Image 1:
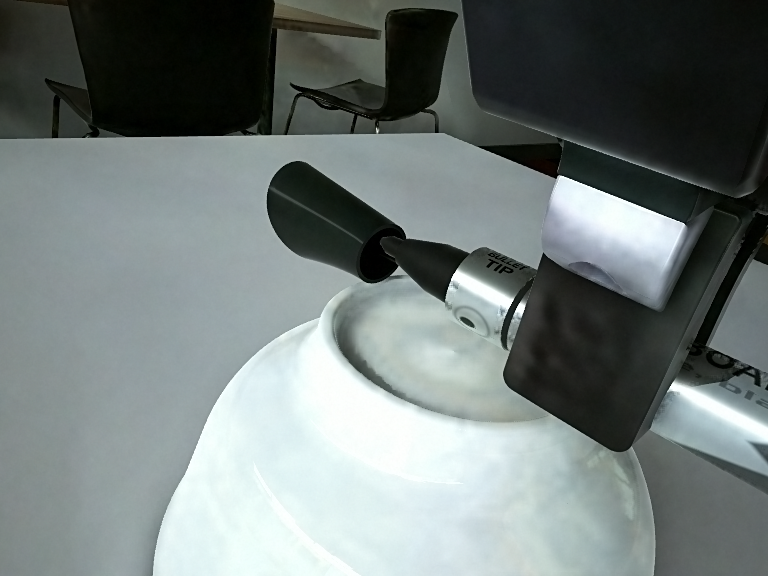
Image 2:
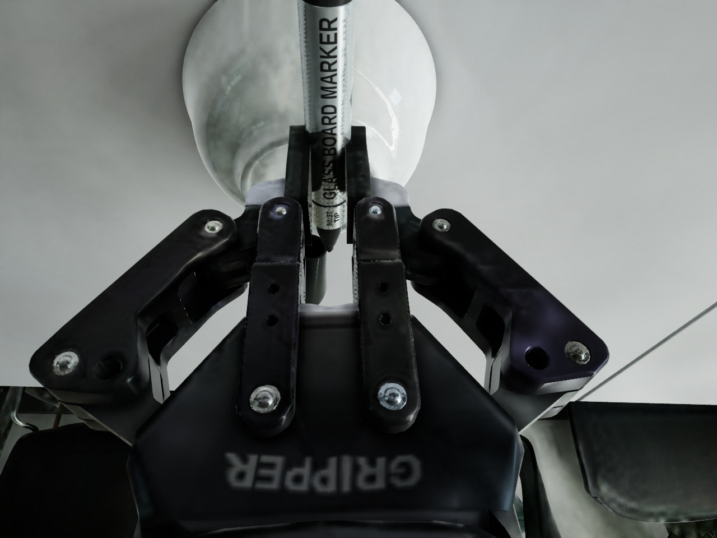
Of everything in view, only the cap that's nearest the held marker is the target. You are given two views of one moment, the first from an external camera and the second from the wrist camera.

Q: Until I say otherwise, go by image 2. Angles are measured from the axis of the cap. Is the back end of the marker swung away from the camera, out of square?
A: No

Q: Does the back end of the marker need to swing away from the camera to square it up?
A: Yes

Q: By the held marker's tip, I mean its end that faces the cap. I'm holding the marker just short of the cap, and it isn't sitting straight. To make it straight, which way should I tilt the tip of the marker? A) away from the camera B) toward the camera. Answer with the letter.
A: B

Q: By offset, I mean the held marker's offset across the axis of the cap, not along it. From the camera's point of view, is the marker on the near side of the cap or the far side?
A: The near side.

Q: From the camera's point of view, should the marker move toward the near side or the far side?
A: Toward the far side.

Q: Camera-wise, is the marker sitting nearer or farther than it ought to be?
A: nearer

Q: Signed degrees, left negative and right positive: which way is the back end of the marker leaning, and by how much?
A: -6°

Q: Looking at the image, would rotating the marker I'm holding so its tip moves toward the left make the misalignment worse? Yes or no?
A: No

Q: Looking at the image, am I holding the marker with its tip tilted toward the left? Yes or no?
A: No

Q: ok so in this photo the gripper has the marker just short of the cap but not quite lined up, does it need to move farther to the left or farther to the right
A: farther to the left

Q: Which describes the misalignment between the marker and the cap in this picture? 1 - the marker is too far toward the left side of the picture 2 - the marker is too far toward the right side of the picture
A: 2
